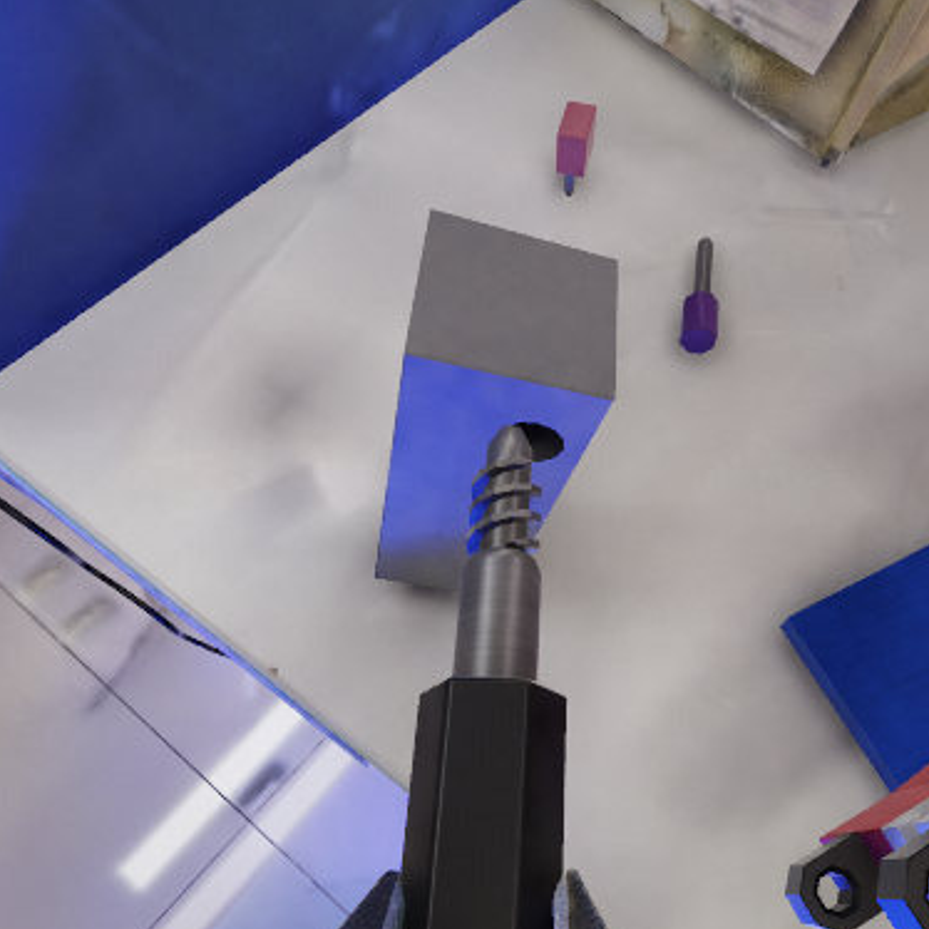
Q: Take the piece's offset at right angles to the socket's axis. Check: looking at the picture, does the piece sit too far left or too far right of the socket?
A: Too far left
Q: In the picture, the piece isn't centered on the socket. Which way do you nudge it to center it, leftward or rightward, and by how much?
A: Rightward, 4 mm
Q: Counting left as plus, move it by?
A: -4 mm
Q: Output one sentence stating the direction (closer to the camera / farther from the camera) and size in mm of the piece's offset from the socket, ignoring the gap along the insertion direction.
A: The piece is 25 mm closer to the camera.
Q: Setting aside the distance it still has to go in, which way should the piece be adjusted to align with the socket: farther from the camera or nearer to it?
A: Farther
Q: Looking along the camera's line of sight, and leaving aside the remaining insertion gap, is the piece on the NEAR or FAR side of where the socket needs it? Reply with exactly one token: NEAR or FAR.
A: NEAR
